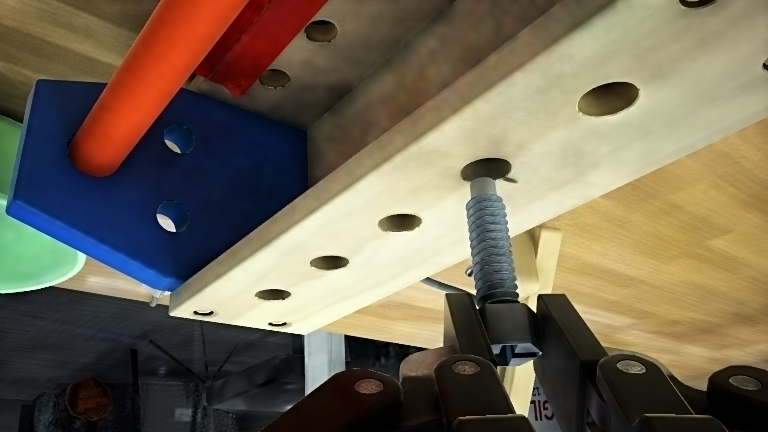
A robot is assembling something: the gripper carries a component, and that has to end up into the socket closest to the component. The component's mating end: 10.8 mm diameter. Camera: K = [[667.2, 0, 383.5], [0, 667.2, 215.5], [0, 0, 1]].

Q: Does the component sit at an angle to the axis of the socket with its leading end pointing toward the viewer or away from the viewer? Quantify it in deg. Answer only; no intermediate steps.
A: Away, 6°
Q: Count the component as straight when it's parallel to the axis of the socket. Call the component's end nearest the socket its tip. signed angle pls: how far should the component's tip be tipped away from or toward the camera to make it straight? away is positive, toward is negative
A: -6°
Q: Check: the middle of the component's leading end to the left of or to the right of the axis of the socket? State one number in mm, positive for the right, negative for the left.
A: -1.6
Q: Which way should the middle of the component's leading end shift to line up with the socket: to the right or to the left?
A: Right
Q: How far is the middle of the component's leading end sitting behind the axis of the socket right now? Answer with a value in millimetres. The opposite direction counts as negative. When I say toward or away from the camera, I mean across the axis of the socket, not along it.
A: +2.1
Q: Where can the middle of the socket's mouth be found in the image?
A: (486, 171)
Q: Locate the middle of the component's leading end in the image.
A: (482, 183)
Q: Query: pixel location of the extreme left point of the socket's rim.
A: (460, 175)
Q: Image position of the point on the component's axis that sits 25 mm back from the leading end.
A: (492, 261)
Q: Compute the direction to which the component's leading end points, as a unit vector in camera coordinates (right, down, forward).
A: [-0.03, -0.85, 0.52]
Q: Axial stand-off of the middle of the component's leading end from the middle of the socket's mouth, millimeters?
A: 2.6 mm
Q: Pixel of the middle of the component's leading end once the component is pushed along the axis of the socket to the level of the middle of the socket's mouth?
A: (481, 175)
